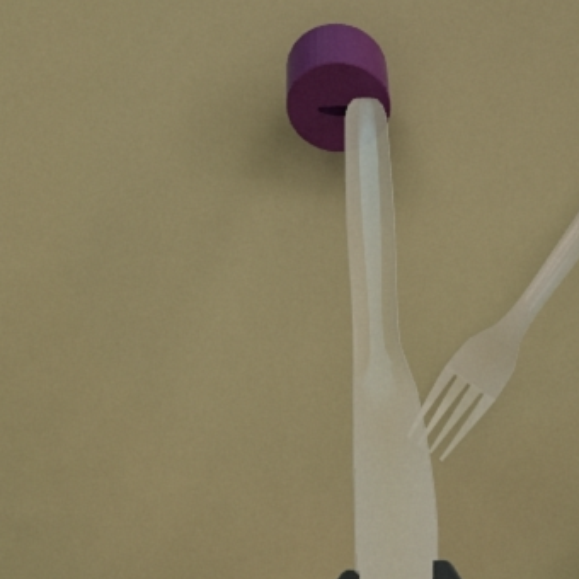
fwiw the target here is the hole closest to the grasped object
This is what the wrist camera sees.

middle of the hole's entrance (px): (339, 111)
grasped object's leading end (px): (364, 98)
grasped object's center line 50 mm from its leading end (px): (372, 224)
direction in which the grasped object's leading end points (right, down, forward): [-0.06, -0.88, 0.47]
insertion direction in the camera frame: [-0.07, -0.91, 0.40]
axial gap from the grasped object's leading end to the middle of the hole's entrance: 2.9 mm
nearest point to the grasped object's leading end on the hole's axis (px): (339, 117)
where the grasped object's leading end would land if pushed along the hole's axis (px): (364, 91)
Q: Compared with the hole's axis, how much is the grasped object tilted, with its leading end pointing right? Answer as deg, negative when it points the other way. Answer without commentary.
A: 1
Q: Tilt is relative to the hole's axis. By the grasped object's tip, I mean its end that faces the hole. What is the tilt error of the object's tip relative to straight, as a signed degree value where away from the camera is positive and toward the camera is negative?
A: +4°
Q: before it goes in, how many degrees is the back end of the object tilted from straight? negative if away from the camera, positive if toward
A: +4°
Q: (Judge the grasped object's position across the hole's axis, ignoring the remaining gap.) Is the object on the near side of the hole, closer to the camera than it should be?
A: Yes
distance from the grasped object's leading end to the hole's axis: 9.9 mm
